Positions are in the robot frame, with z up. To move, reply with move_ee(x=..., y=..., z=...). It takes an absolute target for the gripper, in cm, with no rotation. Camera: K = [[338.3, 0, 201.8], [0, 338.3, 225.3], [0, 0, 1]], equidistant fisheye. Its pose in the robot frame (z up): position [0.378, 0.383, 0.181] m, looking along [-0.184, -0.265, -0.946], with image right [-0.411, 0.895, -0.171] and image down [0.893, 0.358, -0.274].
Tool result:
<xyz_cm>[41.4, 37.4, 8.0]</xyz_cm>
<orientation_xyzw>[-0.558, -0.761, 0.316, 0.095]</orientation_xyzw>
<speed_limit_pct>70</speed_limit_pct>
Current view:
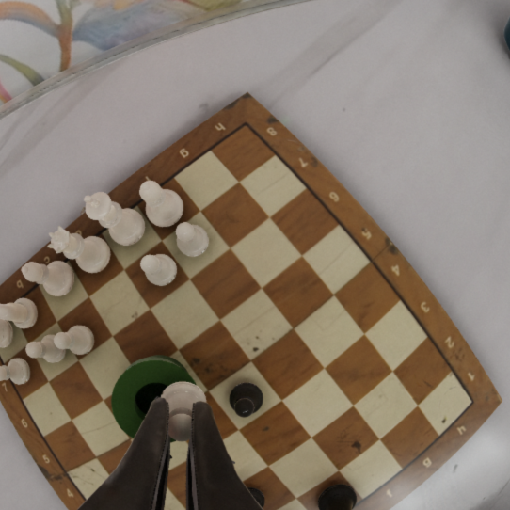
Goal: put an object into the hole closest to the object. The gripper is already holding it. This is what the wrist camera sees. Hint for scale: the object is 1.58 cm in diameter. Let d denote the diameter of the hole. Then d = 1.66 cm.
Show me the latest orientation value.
[-0.558, -0.761, 0.316, 0.095]
